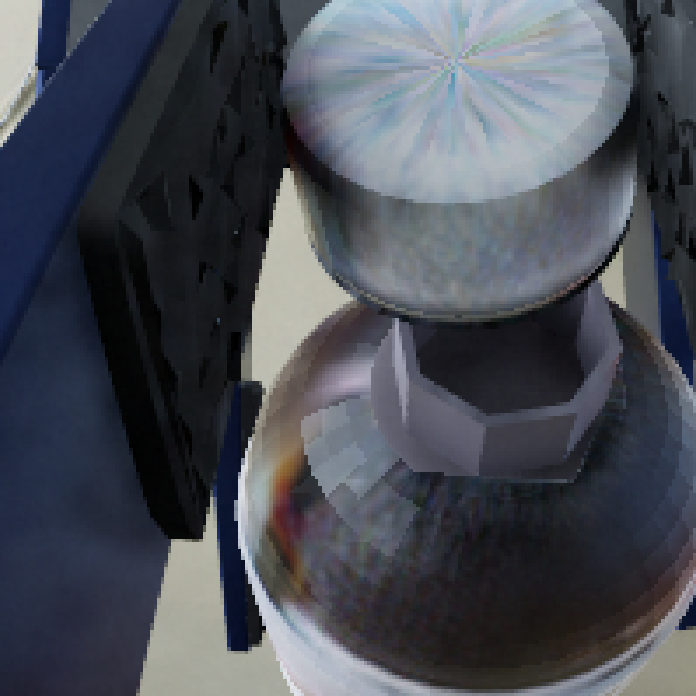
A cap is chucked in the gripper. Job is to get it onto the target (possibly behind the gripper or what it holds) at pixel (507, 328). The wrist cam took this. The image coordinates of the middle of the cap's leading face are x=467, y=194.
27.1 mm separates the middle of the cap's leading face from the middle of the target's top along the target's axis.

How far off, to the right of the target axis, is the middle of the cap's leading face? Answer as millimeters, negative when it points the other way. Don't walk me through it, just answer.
-6.2
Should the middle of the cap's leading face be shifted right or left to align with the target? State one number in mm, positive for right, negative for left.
+6.2
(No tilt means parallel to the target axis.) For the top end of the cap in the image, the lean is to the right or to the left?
left
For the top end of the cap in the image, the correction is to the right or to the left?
right
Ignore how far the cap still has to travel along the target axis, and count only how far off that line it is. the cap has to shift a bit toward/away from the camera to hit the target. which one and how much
away, 1.5 mm
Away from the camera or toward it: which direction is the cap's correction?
Away from the camera.
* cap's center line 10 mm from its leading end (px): x=460, y=126
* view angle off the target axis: 30.8°
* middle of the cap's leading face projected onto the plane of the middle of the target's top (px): x=451, y=331
